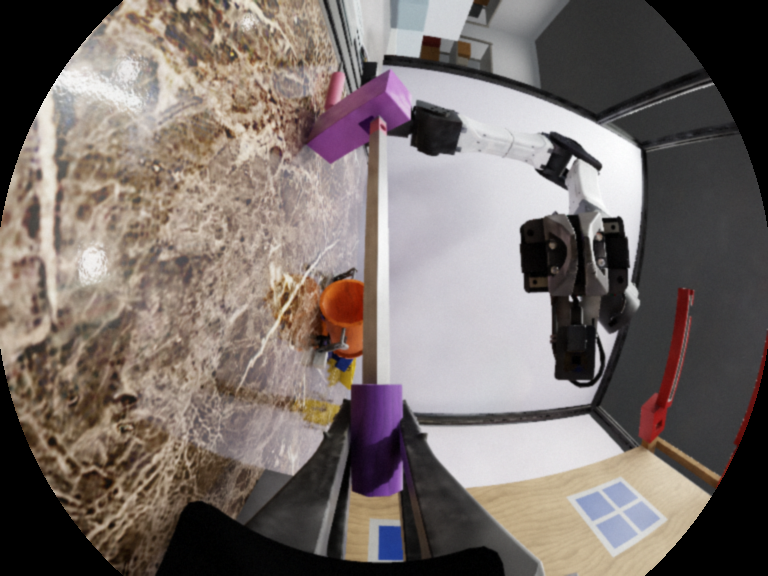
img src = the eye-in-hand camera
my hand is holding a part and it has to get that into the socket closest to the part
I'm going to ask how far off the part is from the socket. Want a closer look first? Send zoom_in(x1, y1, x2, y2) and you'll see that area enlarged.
zoom_in(340, 60, 440, 160)
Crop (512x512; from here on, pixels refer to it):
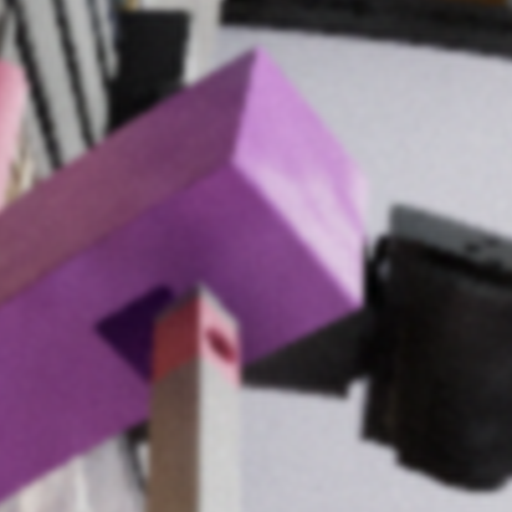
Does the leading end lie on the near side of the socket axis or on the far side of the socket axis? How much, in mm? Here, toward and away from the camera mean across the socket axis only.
Near side, 8.9 mm
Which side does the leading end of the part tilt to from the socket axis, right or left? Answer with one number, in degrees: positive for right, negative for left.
-5.4
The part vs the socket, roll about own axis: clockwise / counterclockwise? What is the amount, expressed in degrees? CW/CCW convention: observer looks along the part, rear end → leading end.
Can't tell exactly from this view: somewhere between 20.0° clockwise and 8.0° counterclockwise. A closer look or another angle would help.
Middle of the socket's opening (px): x=156, y=335
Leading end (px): x=196, y=294
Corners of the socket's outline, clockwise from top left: x=90, y=326, x=163, y=283, x=221, y=345, x=149, y=385
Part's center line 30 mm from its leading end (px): x=193, y=443
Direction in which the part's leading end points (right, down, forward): [0.00, -0.93, 0.36]
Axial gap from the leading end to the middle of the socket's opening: 2.2 mm
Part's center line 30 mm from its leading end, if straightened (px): x=166, y=442
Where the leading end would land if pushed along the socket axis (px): x=198, y=285
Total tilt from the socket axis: 5.5°
